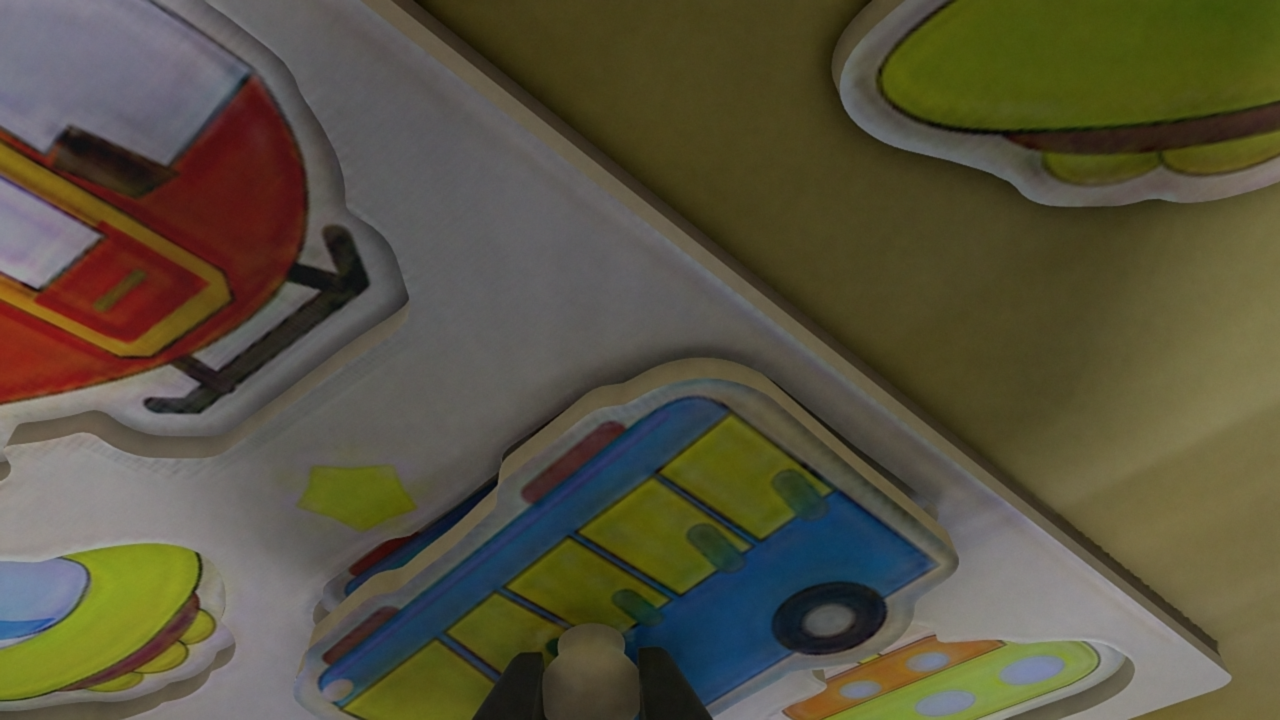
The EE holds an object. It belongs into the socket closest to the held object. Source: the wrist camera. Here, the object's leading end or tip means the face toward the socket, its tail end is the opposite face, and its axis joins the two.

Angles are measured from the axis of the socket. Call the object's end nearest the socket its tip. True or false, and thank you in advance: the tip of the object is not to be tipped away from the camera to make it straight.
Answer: True
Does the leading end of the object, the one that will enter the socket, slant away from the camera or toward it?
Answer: away
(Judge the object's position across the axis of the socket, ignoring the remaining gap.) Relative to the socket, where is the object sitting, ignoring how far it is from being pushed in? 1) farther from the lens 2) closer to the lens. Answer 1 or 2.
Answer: 2
